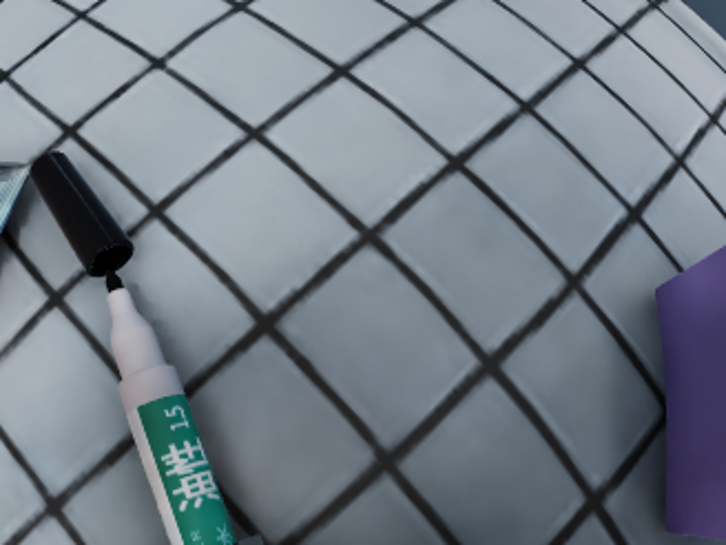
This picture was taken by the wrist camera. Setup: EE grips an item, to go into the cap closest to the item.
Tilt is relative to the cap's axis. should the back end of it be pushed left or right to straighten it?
right

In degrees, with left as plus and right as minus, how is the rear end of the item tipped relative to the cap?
+12°

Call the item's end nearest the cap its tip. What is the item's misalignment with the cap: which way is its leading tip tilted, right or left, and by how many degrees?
Right, 12 degrees

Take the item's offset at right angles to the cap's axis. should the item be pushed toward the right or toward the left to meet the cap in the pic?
toward the right

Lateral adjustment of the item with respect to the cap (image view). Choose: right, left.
Right

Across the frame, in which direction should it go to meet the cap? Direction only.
right

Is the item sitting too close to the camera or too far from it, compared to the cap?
Too close

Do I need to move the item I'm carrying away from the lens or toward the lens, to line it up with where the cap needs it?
I need to move it away from the lens.

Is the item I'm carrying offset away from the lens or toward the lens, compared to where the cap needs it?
It's offset toward the lens.
